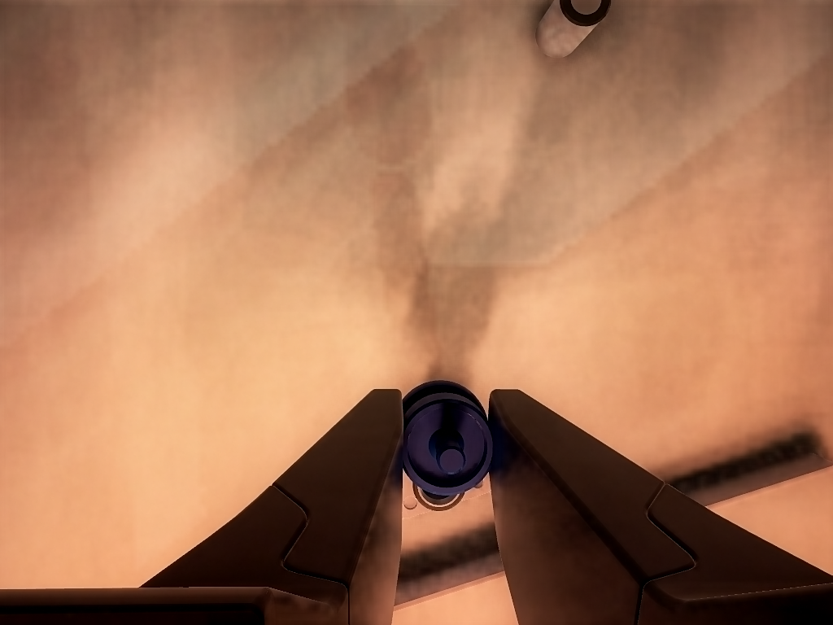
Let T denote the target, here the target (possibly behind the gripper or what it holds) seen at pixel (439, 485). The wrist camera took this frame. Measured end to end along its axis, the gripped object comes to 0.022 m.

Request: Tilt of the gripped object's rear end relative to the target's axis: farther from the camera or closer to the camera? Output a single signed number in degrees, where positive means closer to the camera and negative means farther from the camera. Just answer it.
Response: 1

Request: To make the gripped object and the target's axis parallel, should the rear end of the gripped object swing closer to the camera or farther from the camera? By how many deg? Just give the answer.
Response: Farther, 1 degree

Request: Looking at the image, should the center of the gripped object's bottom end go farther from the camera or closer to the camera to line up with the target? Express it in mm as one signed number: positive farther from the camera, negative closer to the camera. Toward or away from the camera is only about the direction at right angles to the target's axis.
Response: 9.2

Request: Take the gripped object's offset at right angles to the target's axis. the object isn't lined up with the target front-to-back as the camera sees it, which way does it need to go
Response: back, away from the camera
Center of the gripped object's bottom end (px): (439, 426)
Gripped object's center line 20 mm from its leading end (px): (450, 457)
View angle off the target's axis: 17 degrees
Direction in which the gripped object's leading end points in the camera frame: [-0.04, -0.05, 1.00]
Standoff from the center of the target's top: 0.7 mm
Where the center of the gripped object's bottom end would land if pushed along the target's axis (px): (439, 425)
